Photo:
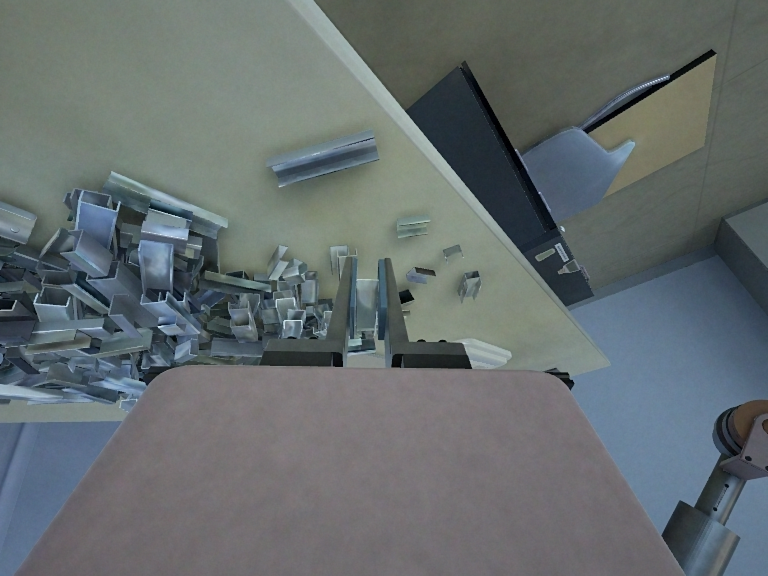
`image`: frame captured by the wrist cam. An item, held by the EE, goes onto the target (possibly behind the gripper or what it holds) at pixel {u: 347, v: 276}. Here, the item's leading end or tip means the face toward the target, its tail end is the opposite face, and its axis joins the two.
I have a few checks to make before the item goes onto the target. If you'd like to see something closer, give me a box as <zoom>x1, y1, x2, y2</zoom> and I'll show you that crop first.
<zoom>190, 150, 410, 370</zoom>
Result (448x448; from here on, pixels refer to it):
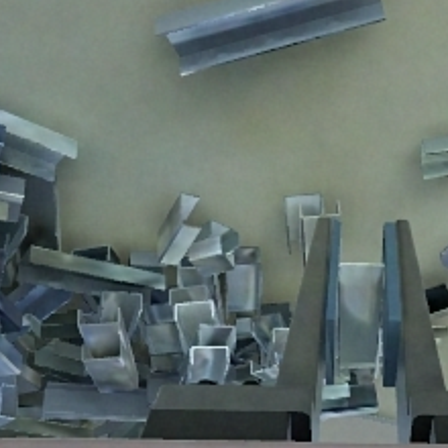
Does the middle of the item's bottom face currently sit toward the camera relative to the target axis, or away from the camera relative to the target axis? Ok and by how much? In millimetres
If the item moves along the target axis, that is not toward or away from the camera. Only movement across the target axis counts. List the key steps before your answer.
Leading end at (359, 317), target at (321, 258)
Gap along the axis ≈ 34.4 mm
Pushed straight on, it lands at (343, 220)
Its miss has a component of 34.4 px toward the camera
Scale that way ≈ 1.66 px/mm
Offset = 34.4 / 1.66 = 20.7 mm
So: 20.7 mm toward
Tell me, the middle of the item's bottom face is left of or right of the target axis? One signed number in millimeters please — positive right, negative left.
9.1
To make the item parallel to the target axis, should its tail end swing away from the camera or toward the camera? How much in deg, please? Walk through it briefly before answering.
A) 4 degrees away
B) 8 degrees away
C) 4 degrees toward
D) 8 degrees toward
If it were straight, the item would be seen about 64° from end-on
It's seen about 56° from end-on
Its tail end leans 64 - 56 = 8° toward the camera, so its leading end points away from the camera
So: B
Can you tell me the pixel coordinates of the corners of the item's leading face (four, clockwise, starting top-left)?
(338, 262), (386, 264), (377, 361), (337, 360)
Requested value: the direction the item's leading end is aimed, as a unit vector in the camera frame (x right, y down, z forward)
[-0.01, -0.80, 0.60]
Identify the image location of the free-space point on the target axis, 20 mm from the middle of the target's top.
(328, 310)
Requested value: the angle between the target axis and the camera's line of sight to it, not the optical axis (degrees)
59
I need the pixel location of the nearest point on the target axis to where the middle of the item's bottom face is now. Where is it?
(334, 350)
